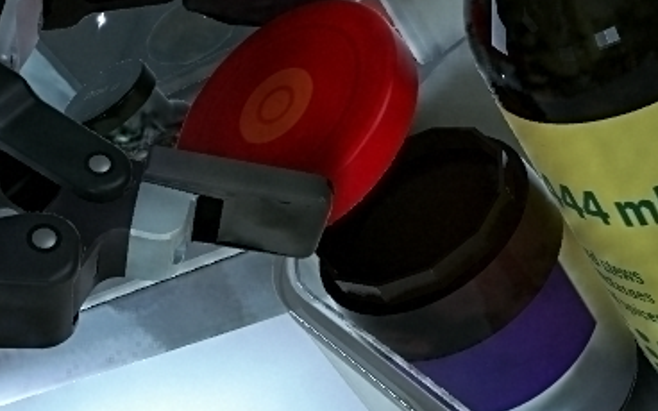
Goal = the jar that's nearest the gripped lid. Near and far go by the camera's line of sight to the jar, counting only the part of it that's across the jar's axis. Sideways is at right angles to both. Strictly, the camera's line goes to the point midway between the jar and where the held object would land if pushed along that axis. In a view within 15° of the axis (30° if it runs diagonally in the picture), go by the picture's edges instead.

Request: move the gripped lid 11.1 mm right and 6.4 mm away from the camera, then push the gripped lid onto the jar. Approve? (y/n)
No. Tilt the gripped lid's rear end 8.8 deg right and 9.0 deg away from the camera, pivoting on its bottom. Then make that move, and guide it straight on.
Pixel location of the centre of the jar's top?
(406,200)
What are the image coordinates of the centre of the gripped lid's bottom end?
(303,130)
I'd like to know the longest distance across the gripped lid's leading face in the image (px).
270 px
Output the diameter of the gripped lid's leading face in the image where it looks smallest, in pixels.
164 px
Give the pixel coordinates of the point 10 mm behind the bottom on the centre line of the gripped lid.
(278,107)
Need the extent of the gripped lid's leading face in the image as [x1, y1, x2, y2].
[200, 23, 419, 250]
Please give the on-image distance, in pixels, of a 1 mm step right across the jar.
3.7
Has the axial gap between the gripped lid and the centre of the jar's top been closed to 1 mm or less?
no
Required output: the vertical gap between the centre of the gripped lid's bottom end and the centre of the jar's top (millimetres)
38.9 mm
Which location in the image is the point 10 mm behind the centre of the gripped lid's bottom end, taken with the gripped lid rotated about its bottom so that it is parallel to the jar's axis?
(281,100)
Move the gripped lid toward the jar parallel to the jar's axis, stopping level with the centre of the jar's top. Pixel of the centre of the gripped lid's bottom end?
(380,236)
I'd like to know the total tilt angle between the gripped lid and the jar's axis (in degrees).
12.5 deg
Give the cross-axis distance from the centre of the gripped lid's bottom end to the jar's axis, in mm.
12.8 mm
